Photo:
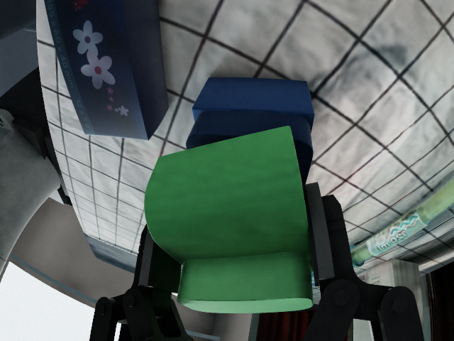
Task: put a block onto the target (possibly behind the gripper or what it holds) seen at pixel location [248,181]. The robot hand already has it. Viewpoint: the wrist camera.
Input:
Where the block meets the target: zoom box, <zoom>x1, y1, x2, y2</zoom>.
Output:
<zoom>80, 71, 350, 341</zoom>
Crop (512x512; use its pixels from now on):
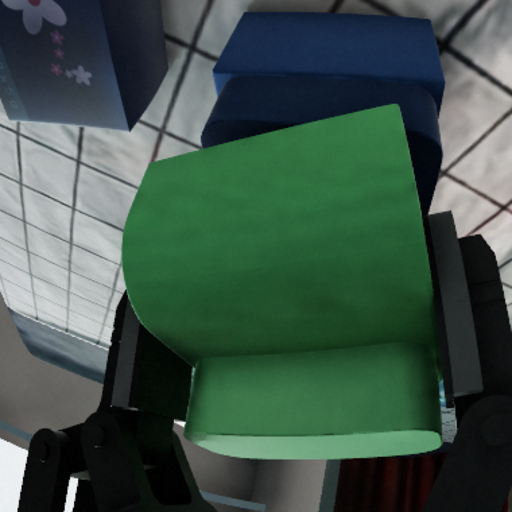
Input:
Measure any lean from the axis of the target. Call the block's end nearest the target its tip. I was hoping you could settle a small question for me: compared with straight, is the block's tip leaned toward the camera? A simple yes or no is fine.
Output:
No
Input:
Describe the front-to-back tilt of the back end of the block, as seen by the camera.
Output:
Leaning toward the camera
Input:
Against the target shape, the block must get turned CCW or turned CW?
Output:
CW
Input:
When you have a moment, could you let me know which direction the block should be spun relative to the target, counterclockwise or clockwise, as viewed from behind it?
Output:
Clockwise
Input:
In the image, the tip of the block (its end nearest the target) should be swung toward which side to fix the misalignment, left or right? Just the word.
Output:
right
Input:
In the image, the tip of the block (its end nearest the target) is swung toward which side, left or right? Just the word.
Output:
left
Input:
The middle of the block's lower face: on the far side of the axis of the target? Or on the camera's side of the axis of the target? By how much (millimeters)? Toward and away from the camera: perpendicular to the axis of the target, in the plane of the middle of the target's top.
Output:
0.9 mm to the far side
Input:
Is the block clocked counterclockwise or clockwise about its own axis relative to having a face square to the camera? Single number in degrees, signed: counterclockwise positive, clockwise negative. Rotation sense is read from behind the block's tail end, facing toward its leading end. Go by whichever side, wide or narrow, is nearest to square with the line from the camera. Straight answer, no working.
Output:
20
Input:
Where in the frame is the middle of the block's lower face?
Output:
(303, 220)
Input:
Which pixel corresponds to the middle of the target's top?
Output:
(319, 209)
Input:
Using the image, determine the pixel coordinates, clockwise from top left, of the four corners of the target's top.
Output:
(192, 117), (450, 134), (410, 275), (230, 258)
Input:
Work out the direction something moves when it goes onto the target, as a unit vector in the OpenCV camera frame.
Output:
[0.17, -0.73, 0.66]
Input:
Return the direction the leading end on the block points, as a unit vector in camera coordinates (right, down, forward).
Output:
[0.08, -0.71, 0.70]
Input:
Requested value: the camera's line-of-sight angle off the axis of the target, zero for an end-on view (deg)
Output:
51
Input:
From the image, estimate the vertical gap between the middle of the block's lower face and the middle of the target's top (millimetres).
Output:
4.0
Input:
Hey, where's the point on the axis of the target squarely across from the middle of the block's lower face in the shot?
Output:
(317, 220)
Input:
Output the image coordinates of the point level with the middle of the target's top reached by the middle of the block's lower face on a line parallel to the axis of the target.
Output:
(305, 209)
